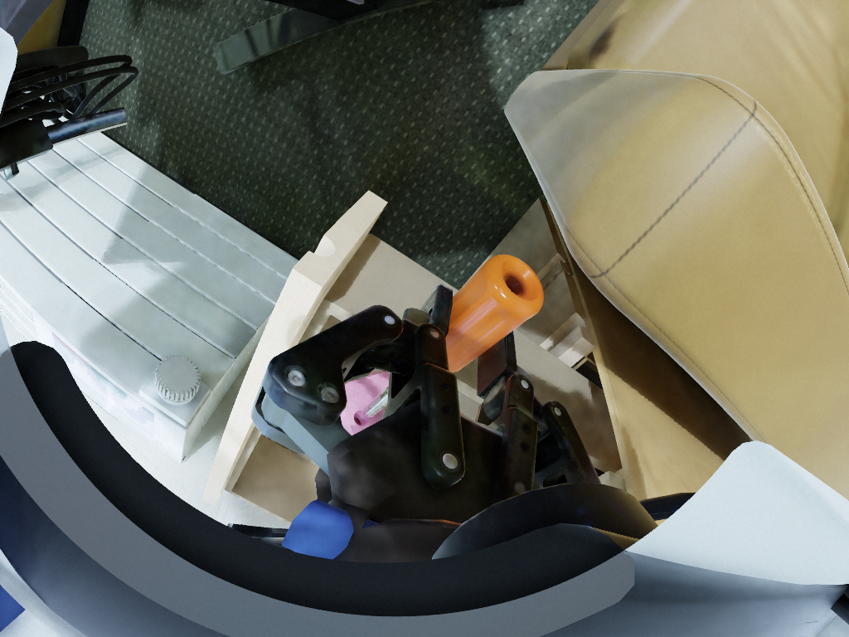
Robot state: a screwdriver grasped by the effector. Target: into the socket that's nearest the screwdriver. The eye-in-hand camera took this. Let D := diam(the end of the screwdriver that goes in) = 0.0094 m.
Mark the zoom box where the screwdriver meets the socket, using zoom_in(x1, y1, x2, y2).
zoom_in(290, 380, 390, 480)
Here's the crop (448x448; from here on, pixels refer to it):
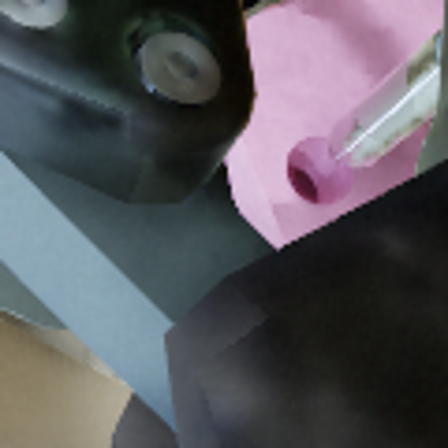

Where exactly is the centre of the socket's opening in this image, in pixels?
(320, 170)

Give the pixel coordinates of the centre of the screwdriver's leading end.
(333, 160)

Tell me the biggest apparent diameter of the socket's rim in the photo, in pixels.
72 px

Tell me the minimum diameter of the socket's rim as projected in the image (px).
64 px

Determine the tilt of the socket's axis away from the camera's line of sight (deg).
25°

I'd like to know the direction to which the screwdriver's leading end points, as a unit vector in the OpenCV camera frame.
[-0.45, 0.48, 0.75]

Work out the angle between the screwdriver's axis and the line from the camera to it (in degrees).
26°

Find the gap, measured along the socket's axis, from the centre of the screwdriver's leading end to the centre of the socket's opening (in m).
0.0005 m

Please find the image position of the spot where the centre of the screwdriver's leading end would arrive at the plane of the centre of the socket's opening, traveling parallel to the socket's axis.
(332, 160)

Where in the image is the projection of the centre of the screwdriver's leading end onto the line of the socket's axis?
(321, 170)

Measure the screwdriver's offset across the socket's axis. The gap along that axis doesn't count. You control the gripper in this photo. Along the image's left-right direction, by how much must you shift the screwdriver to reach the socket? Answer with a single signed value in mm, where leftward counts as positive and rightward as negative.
+2.1 mm

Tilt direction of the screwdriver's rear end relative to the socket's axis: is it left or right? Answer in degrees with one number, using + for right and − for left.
-1

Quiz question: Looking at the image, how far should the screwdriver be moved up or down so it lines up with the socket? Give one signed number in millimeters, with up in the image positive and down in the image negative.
-2.2 mm

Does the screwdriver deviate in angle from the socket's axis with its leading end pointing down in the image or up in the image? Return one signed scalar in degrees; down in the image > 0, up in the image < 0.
1

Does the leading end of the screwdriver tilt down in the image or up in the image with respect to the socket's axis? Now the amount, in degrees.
Down, 1°

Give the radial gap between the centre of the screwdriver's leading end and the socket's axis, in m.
0.0030 m
